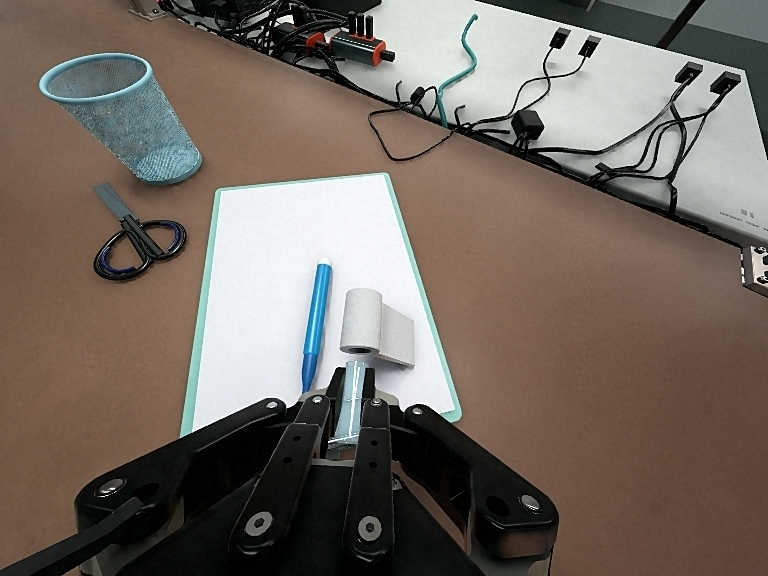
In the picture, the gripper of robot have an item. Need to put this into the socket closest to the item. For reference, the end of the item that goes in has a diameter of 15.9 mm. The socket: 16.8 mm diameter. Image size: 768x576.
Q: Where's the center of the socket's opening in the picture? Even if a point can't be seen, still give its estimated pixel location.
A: (359, 350)
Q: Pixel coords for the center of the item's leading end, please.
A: (357, 364)
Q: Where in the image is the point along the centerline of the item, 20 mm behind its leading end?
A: (353, 396)
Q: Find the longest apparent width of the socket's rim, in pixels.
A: 24 px
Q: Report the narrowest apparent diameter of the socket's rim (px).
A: 5 px
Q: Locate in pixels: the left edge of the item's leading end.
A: (345, 363)
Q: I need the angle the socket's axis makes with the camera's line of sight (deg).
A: 77.6 deg
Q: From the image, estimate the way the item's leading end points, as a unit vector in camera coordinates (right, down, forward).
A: [0.06, -0.84, 0.54]
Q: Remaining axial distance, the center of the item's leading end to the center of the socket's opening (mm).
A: 9.9 mm
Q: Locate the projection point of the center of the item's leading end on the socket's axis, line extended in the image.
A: (358, 365)
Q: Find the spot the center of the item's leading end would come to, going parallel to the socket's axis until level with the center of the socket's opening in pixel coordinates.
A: (358, 349)
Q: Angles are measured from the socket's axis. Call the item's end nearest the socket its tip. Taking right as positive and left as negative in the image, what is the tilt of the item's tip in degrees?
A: 1.5°
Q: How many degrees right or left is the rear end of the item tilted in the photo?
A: 1.5° left.
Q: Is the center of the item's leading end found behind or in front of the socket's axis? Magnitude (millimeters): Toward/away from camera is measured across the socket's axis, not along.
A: Unclear from this view: somewhere between 6.0 mm in front and 8.0 mm behind. I'd look again from closer, or from another side.
